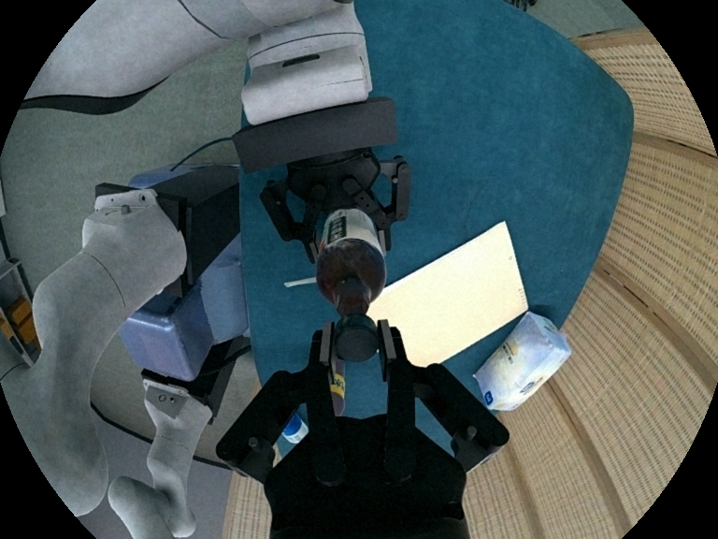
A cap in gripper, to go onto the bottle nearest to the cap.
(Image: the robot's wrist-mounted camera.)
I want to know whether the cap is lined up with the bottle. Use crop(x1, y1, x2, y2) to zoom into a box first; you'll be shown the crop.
crop(310, 260, 410, 360)
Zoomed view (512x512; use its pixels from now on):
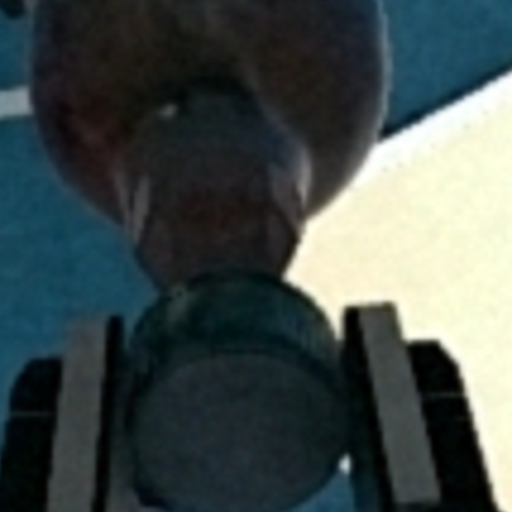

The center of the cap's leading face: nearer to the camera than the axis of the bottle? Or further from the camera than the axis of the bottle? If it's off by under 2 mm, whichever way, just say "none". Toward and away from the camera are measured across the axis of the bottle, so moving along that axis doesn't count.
further

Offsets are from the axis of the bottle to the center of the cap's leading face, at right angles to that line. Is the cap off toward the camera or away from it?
away

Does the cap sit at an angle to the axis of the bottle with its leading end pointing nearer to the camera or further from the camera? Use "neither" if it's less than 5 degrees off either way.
further

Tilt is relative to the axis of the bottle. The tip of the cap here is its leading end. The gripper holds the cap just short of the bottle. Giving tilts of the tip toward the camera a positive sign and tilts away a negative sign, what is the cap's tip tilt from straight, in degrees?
-10°
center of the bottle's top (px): (215,249)
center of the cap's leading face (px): (233,361)
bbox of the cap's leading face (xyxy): [126, 268, 340, 447]
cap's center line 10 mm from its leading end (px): (236,401)
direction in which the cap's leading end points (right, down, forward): [-0.05, -0.32, 0.95]
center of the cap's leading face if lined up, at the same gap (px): (218,318)
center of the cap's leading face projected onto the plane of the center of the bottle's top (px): (229,292)
